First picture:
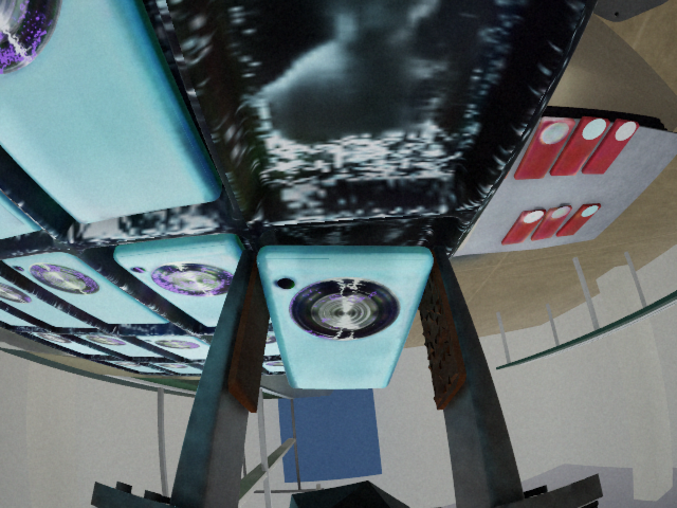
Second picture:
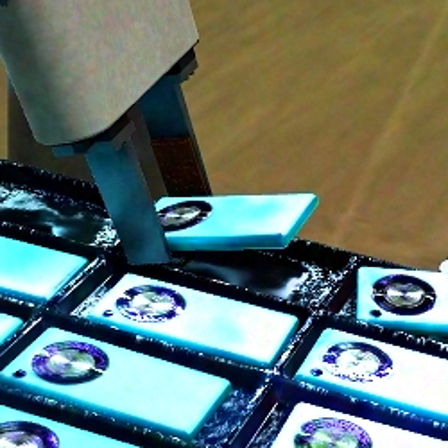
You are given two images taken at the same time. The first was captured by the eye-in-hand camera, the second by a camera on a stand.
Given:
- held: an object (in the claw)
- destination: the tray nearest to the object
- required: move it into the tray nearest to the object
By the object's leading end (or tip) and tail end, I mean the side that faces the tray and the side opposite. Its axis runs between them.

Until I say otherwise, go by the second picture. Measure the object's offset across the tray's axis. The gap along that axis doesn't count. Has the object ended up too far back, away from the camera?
No
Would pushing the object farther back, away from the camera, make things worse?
No
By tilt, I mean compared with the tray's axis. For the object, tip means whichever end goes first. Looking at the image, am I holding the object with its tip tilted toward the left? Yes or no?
No
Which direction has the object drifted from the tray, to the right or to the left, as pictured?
It has drifted to the left.
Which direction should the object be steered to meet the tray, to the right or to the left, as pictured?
It should be steered to the right.
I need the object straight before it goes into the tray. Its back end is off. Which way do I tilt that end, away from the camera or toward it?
Toward the camera.
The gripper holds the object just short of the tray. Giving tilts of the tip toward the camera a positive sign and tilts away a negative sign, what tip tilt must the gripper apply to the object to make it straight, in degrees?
-2°
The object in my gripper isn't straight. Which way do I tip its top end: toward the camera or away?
Toward the camera.
